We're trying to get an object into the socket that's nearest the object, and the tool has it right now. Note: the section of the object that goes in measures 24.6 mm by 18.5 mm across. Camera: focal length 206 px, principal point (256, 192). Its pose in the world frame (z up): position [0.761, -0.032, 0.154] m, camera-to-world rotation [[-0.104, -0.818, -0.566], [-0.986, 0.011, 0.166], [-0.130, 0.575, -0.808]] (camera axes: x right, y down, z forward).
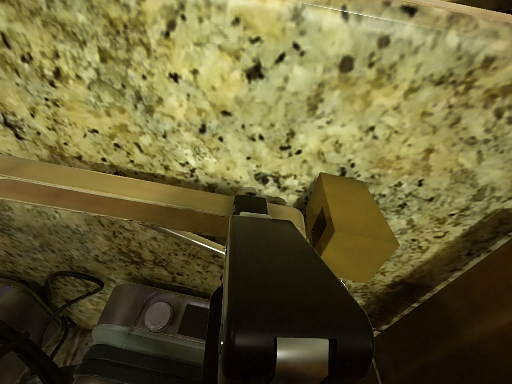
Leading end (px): (303, 230)
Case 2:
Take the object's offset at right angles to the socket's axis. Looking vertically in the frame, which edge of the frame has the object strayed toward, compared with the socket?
The bottom edge
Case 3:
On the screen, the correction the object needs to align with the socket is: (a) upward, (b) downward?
(a) upward
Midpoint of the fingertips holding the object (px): (246, 216)
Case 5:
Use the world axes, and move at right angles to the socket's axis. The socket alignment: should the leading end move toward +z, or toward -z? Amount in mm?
-z, 0.5 mm
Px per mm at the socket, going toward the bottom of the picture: 1.4
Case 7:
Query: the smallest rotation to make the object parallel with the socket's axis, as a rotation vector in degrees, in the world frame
[-3, 1, 0]
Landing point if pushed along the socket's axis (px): (315, 233)
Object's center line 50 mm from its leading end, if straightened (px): (235, 216)
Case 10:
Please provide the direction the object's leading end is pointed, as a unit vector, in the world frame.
[-0.27, -0.96, -0.06]
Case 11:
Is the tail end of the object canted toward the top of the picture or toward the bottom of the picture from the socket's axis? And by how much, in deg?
Down, 2°
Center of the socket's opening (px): (318, 228)
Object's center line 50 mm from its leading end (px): (234, 218)
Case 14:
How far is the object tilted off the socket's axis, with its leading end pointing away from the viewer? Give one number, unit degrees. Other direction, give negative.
3
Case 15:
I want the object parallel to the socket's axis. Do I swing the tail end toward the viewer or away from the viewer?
Away
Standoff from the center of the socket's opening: 8.7 mm
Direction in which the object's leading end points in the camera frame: [0.98, 0.18, 0.04]
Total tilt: 3°
